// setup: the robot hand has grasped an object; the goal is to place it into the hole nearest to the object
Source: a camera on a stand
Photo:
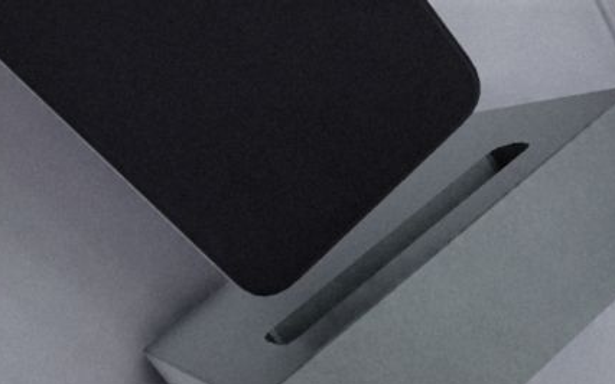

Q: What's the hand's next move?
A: Tilt the object's rear end 9° right and 9° to the far side, pivoting on its leading end. Roll it 15° counterclockwise, as seen from its rear end. Then guide it straight in.
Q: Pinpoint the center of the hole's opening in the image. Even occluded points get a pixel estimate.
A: (401, 237)
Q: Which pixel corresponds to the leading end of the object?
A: (376, 199)
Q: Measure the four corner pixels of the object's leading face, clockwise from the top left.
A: (272, 287), (467, 100), (485, 107), (282, 301)
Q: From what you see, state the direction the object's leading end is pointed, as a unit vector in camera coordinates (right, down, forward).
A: [0.60, 0.62, 0.51]
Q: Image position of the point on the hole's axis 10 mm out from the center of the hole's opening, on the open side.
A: (379, 202)
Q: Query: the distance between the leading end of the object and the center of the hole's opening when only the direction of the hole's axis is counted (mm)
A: 11.0 mm
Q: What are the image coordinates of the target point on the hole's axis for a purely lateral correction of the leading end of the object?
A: (376, 199)
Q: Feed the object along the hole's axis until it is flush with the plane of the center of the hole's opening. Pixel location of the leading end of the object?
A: (401, 237)
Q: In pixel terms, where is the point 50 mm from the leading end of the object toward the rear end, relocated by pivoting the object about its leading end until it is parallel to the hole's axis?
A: (254, 6)
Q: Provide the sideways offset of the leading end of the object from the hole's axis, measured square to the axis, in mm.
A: 0.1 mm
